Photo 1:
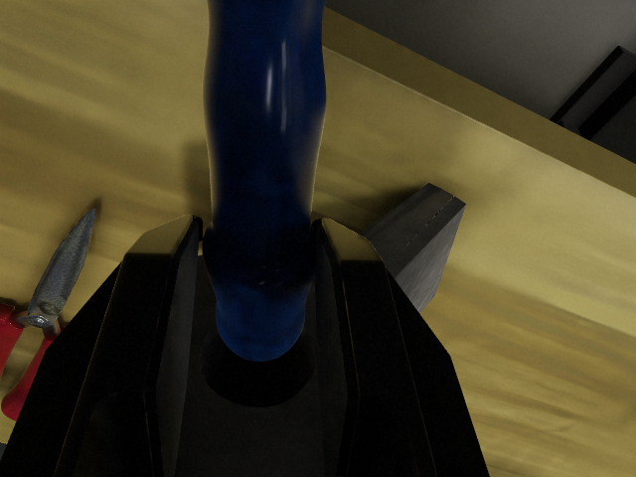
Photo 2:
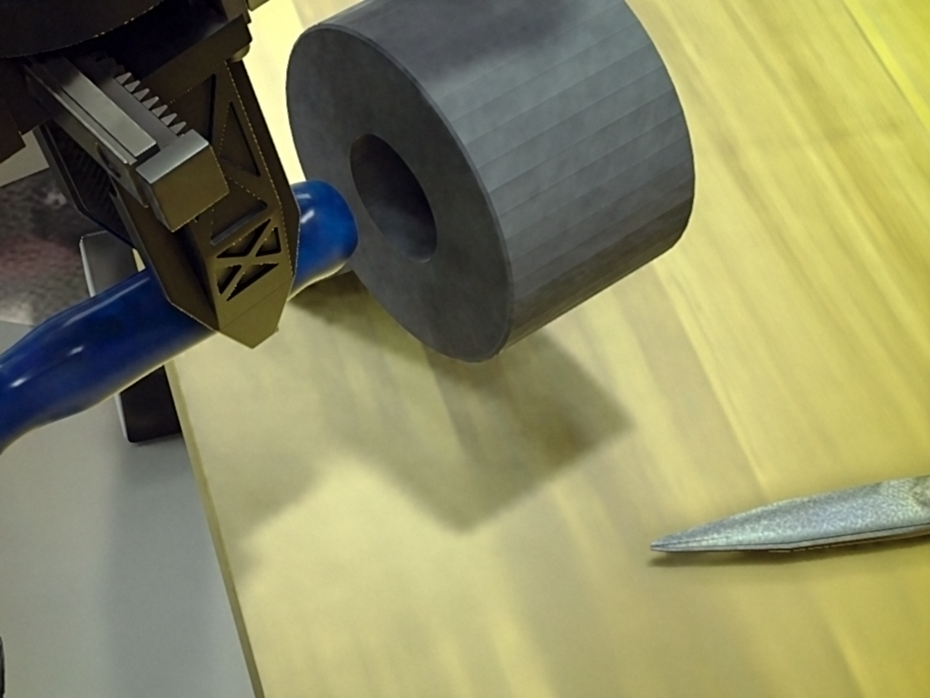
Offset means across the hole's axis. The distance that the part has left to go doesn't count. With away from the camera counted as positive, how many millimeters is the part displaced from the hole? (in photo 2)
-2 mm
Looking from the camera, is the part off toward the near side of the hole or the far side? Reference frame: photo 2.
Near side
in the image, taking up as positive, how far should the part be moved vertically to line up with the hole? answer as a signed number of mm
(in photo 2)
-3 mm
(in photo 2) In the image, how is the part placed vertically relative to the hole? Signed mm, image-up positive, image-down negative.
+3 mm
